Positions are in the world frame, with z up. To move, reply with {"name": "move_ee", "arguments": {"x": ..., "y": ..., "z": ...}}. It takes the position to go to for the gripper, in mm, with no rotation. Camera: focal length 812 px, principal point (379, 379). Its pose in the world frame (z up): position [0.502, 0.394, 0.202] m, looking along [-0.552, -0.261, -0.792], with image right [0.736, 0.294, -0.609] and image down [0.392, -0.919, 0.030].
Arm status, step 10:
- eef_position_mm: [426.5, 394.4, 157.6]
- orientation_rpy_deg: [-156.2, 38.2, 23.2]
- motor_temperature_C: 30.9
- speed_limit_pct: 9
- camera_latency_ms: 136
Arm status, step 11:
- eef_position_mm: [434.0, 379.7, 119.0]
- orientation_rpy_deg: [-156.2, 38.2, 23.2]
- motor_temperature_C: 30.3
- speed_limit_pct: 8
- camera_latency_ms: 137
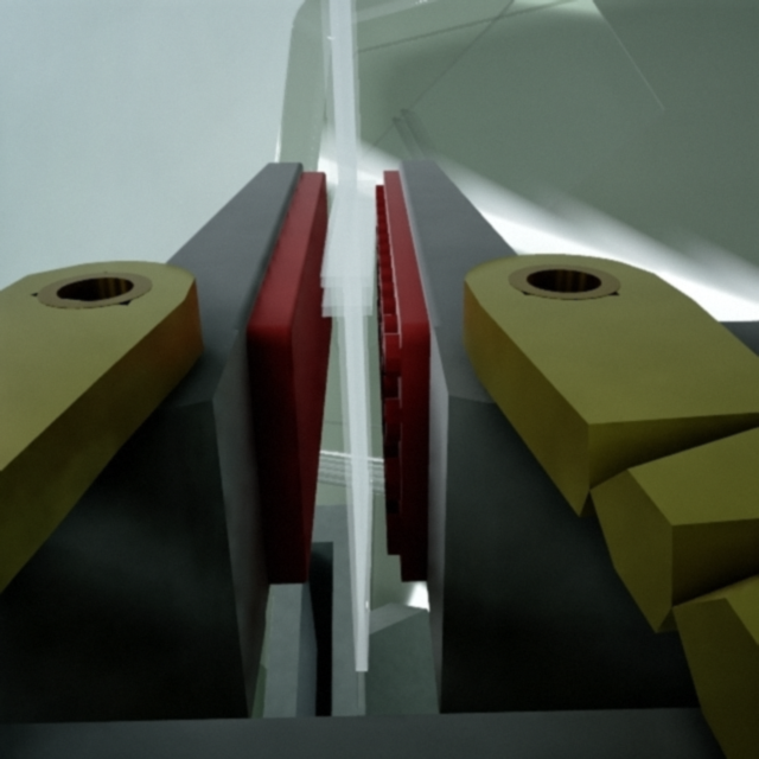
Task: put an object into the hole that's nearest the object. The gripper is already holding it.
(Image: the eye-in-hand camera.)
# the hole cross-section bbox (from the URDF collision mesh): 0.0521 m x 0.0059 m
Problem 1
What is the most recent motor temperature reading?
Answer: 30.3 C
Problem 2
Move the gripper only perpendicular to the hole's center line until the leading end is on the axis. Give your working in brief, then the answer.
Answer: Now at [434.0, 379.7, 119.0]
Move by [-5.0, -4.2, 7.8]
x: 434.0 - 5.0 = 429.0
y: 379.7 - 4.2 = 375.5
z: 119.0 + 7.8 = 126.8
Answer: {"name": "move_ee", "arguments": {"x": 429.0, "y": 375.5, "z": 126.8}}
